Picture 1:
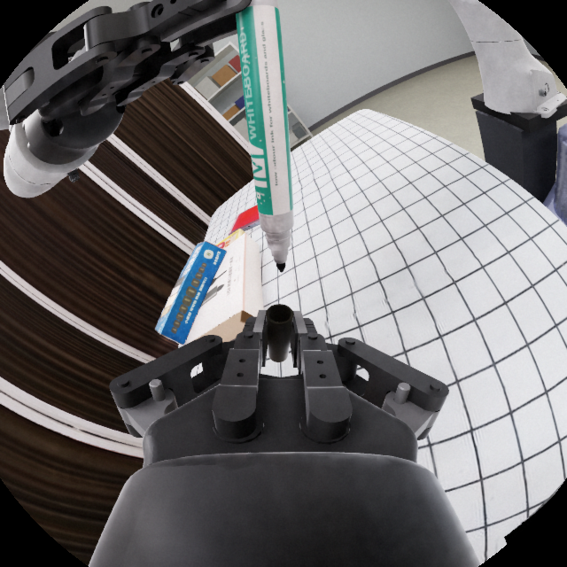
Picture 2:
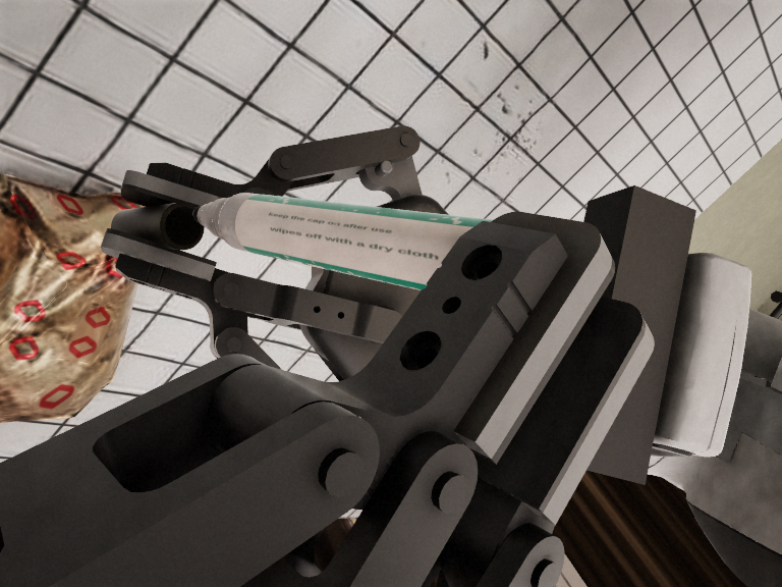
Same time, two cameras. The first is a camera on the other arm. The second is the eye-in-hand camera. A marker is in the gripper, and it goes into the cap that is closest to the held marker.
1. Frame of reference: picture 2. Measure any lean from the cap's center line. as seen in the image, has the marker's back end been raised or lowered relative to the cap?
it's been lowered.
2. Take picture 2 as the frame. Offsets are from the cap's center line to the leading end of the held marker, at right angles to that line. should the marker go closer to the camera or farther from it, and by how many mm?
farther from the camera, 8.1 mm
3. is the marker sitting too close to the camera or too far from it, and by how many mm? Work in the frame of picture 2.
too close to the camera, 8.1 mm
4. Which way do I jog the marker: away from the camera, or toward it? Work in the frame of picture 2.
away
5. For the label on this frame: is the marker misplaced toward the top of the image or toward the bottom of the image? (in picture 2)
Top
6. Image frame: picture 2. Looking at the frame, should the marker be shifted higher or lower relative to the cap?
Lower
